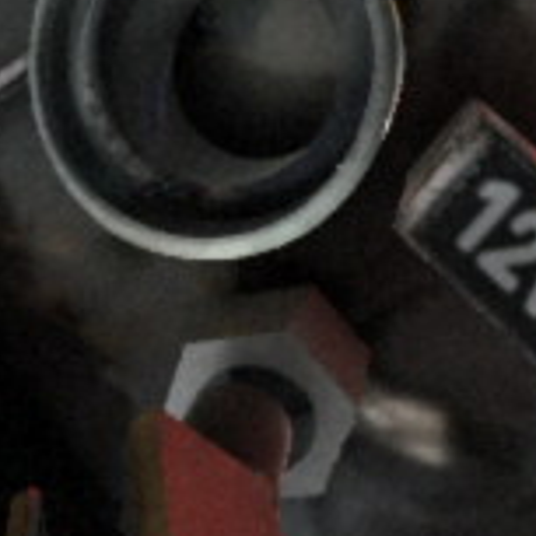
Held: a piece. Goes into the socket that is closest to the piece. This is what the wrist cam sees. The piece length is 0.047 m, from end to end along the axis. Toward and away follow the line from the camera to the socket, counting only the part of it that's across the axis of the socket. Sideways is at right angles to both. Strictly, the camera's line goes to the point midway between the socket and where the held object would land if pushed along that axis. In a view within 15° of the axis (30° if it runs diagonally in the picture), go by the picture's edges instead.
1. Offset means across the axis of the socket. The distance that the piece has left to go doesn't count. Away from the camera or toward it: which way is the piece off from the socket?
toward

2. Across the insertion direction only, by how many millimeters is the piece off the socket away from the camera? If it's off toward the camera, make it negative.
-2.2 mm

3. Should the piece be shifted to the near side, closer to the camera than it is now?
No

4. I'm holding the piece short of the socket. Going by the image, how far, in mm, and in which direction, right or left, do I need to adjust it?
1.9 mm, right

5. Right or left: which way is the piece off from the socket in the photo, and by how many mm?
Left, 1.9 mm
